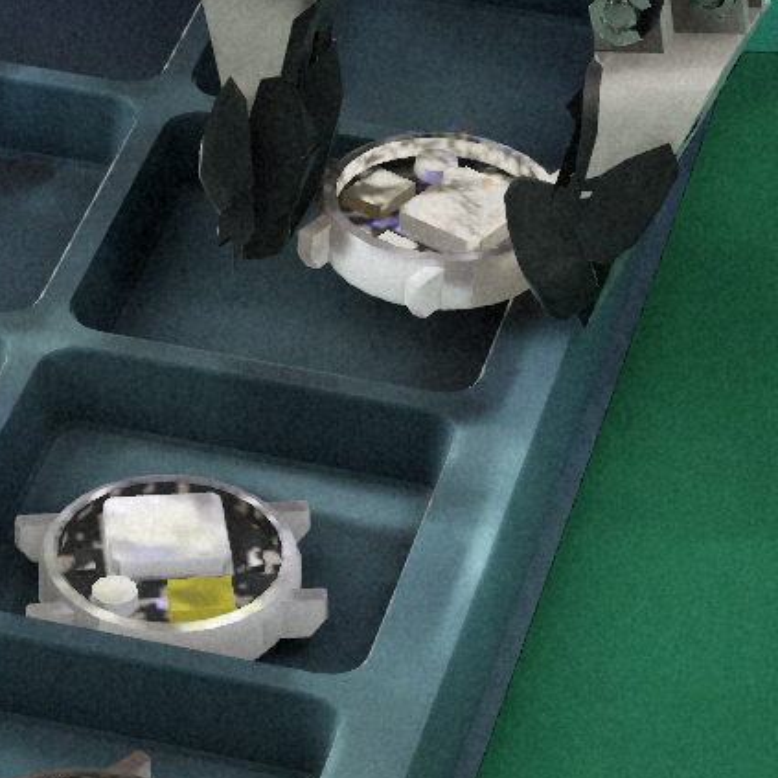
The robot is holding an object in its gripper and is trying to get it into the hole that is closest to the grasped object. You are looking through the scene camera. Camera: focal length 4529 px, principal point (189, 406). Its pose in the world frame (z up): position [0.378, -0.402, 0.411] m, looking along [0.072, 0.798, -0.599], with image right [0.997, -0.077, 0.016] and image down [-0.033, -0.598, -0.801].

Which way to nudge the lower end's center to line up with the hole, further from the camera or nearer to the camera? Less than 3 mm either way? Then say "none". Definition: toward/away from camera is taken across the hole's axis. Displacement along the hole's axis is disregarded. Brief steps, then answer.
Lower end at (437, 247), hole at (317, 246)
Gap along the axis ≈ 2.0 mm
Pushed straight in, it lands at (437, 258)
Its miss has a component of 6.8 px nearer to the camera
Scale that way ≈ 3.73 px/mm
Offset = 6.8 / 3.73 = 1.8 mm
So: none
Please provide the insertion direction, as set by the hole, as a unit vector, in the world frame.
[0.00, 0.00, -1.00]
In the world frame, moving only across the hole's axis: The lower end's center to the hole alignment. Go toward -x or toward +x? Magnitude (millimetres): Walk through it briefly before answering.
Move to the right ≈ -18.4 mm, along [0.99, -0.14, 0.00]
Move further from the camera ≈ 1.8 mm, along [0.14, 0.99, 0.00]
x: -18.4 × 0.99 + 1.8 × 0.14 = -18.0 mm
So: 18.0 mm -x
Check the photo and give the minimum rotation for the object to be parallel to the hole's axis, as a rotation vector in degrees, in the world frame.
[1, 0, 0]
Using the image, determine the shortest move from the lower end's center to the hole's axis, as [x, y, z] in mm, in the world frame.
[-18.0, 4.3, 0.0]
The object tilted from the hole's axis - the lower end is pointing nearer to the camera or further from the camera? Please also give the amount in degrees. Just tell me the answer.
1° nearer
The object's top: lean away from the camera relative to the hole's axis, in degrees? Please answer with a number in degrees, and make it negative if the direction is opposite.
1
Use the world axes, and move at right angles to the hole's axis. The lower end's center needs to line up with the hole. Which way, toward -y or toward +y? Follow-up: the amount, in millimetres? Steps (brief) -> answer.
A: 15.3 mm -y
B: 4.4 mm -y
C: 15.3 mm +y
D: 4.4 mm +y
Move to the right ≈ -18.4 mm, along [0.99, -0.14, 0.00]
Move further from the camera ≈ 1.8 mm, along [0.14, 0.99, 0.00]
y: -18.4 × -0.14 + 1.8 × 0.99 = 4.4 mm
So: D
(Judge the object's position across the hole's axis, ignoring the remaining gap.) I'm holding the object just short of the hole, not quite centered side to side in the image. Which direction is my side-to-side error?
Rightward.
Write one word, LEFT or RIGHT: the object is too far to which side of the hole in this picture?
RIGHT
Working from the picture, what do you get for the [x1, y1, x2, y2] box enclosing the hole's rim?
[61, 107, 561, 397]
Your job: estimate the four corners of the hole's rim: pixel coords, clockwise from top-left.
(175, 107), (561, 173), (471, 397), (61, 322)
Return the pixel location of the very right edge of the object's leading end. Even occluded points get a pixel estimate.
(556, 254)
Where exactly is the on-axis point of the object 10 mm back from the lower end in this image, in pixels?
(441, 193)
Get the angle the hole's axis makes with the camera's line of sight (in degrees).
55
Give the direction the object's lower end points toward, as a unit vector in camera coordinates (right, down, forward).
[-0.02, 0.81, 0.59]
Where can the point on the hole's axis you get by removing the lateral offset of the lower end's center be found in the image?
(317, 235)
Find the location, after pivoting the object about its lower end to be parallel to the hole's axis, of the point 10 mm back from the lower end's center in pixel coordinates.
(441, 193)
